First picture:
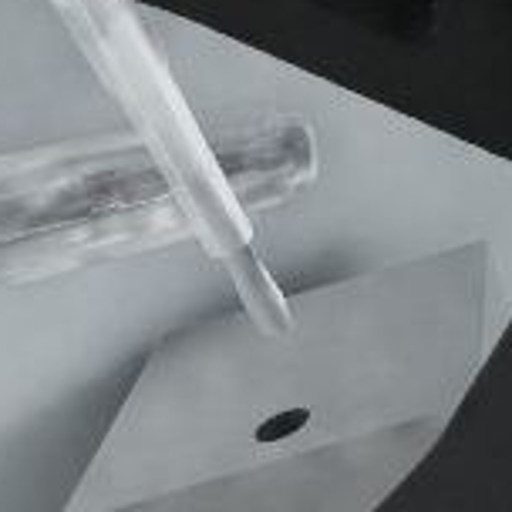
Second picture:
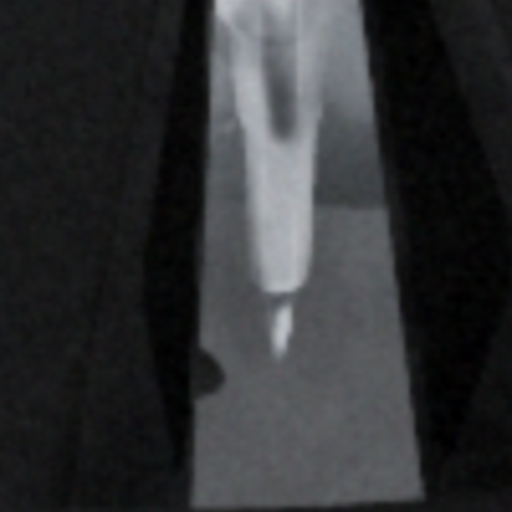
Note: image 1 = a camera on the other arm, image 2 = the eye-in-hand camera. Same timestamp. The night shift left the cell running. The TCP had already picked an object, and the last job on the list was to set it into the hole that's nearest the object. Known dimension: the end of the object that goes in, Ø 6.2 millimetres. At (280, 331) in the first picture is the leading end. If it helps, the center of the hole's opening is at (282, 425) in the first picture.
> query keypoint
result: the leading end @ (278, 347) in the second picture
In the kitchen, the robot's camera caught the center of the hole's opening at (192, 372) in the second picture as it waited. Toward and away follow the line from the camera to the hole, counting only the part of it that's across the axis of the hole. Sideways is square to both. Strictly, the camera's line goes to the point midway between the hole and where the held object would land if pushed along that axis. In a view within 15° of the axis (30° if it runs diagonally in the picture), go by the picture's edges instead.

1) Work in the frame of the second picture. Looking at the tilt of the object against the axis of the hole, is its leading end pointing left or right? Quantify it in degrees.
right, 17.1 deg
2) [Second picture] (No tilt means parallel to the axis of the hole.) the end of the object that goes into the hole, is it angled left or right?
right
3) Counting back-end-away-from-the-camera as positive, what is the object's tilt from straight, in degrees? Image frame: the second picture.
-10.2 degrees
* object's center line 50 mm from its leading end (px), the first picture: (116, 37)
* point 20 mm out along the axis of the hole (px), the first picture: (235, 284)
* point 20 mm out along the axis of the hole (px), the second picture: (253, 290)
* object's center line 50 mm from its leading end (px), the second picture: (279, 72)
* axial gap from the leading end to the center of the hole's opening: 10 mm
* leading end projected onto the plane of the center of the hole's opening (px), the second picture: (248, 384)
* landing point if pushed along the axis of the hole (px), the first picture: (301, 397)
